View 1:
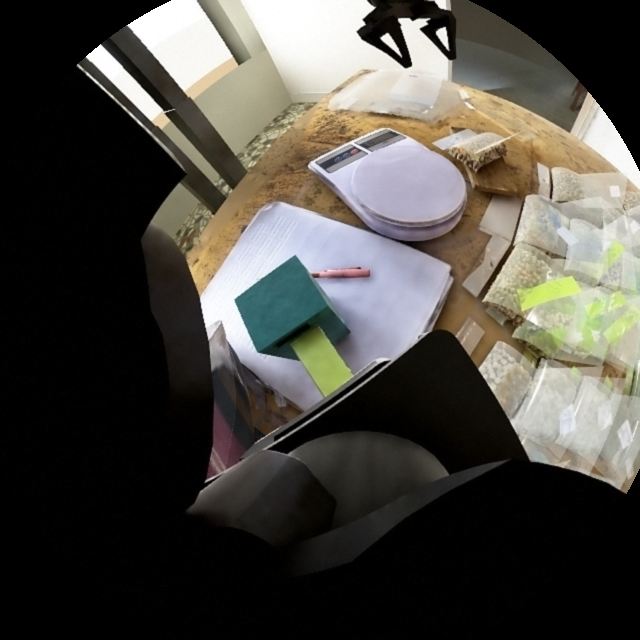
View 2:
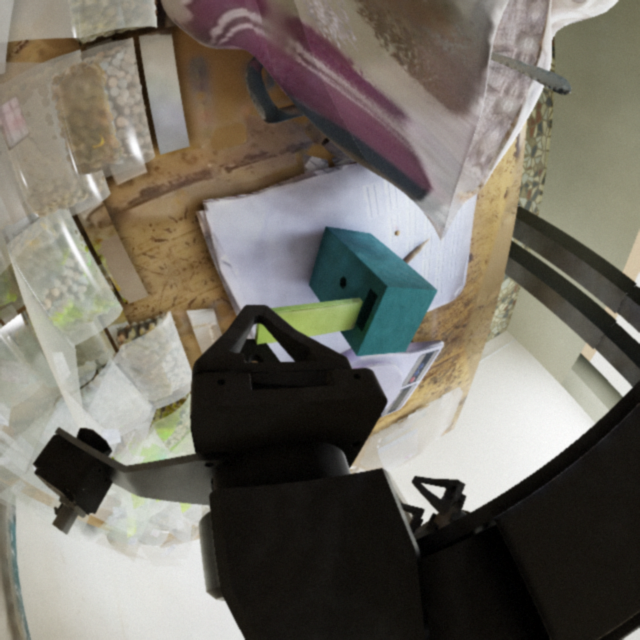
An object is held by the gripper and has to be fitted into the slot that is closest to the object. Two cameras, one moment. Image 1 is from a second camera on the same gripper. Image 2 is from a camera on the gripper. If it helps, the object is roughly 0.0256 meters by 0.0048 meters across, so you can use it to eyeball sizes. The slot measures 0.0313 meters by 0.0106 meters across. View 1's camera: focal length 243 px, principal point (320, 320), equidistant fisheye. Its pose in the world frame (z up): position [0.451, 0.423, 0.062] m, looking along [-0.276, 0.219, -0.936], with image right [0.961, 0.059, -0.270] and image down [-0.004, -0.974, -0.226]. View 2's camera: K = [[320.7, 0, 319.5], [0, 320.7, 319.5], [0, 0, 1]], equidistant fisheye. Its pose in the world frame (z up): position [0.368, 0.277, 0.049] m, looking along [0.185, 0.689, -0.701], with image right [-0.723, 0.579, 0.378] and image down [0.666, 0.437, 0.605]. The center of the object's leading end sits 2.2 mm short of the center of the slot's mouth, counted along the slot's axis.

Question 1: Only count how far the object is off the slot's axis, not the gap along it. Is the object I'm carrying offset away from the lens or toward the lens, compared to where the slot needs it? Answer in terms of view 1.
It's offset away from the lens.
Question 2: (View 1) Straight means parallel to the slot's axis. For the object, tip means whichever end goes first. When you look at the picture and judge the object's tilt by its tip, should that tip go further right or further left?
The tip should go further right.
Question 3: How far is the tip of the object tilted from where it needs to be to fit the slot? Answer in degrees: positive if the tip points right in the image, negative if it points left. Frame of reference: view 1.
-3.4°
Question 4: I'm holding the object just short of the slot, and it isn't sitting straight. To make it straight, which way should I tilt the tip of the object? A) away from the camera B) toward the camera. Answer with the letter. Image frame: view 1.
B
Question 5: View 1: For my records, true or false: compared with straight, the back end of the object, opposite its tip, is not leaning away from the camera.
True
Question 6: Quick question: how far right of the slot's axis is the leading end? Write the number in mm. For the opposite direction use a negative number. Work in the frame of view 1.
8.6
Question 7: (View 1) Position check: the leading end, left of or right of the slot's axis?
right
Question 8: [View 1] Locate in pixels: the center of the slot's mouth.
(291, 336)
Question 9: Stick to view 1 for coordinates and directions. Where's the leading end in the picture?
(304, 334)
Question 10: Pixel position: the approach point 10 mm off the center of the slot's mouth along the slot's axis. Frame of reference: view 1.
(298, 347)
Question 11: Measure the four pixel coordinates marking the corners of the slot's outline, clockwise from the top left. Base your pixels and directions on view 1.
(272, 346), (307, 323), (311, 326), (278, 348)
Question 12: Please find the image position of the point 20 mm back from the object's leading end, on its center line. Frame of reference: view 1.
(318, 355)
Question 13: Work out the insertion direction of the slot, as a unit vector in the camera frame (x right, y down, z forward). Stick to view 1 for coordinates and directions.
[-0.49, -0.81, 0.34]
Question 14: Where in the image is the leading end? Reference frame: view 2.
(356, 313)
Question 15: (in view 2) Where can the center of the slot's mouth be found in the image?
(366, 310)
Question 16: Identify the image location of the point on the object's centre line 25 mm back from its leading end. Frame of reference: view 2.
(327, 317)
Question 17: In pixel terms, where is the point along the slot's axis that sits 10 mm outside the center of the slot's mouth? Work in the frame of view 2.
(354, 310)
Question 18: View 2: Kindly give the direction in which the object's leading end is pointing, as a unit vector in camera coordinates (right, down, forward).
[0.87, -0.13, 0.48]
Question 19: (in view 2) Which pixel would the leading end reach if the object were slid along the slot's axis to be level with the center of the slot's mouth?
(358, 313)
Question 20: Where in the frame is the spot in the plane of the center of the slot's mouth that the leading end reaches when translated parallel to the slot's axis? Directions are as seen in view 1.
(302, 332)
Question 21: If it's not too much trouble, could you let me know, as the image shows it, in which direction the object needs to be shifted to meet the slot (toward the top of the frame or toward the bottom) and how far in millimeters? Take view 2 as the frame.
Toward the top of the frame, 2.4 mm
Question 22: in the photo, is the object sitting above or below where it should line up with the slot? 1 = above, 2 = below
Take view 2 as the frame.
2
